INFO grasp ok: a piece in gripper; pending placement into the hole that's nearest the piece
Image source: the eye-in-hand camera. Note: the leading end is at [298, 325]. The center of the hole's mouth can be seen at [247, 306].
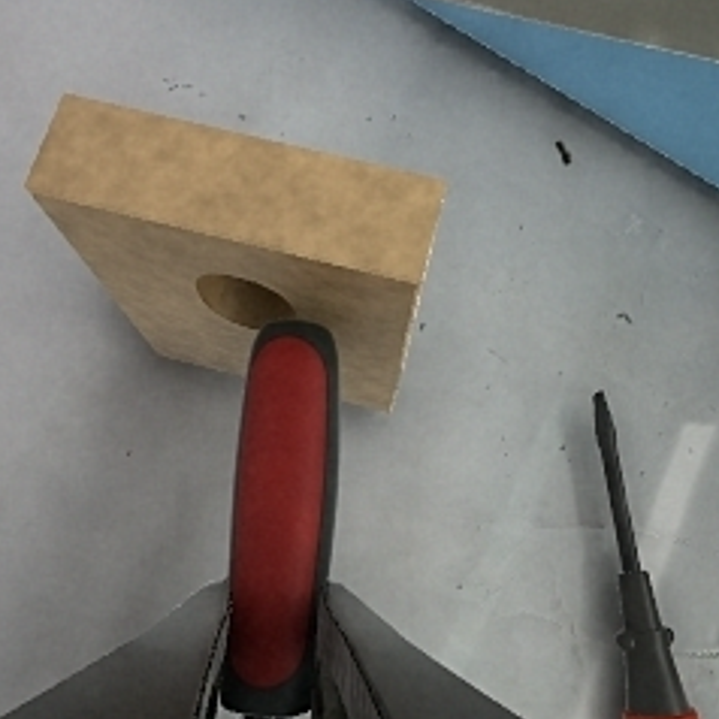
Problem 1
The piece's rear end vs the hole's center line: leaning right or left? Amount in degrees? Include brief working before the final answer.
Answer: Leading end at [298, 325]
50 mm back along its center line: [271, 597]
If it were straight, that would be at [219, 589]
The difference has a component of 52.4 px right
At about 5.86 px/mm, that's 52.4 / 5.86 = 8.9 mm
Its rear end leans asin(8.9 / 50) = 10° that way, so its leading end points left
So: right, 10°
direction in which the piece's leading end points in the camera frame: [0.08, -0.98, 0.17]
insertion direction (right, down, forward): [0.25, -0.95, 0.20]
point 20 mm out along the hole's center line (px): [215, 405]
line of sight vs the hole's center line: 66°
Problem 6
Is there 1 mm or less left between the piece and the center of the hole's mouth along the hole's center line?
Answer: yes
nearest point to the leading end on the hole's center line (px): [246, 310]
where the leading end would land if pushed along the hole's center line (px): [299, 320]
